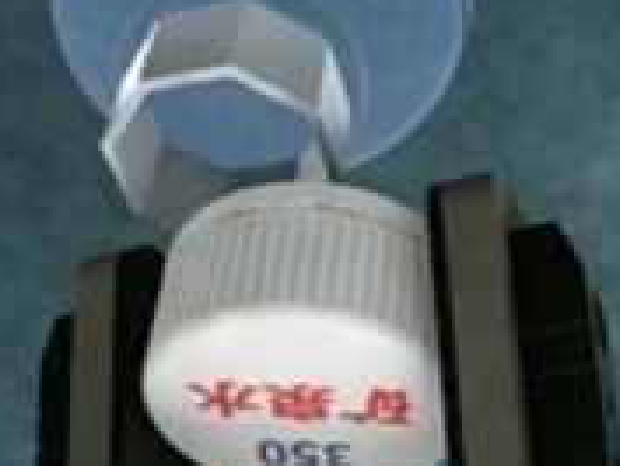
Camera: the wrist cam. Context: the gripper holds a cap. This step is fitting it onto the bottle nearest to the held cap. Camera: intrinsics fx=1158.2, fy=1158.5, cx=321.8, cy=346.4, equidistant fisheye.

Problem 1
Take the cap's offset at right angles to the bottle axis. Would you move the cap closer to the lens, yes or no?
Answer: Yes
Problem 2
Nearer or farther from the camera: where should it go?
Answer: nearer
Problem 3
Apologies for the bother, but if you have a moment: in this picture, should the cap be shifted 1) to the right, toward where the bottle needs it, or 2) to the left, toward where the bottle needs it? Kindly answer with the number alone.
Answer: 2
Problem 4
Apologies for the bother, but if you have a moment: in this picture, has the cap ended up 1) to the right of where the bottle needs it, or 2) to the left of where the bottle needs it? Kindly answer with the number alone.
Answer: 1
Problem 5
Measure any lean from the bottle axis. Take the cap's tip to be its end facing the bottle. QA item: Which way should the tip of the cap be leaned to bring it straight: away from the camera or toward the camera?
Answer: The tip should be leaned 3° away from the camera.
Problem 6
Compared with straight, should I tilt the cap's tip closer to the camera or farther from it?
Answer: Farther from the camera.
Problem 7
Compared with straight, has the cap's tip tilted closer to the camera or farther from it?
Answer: Closer to the camera.
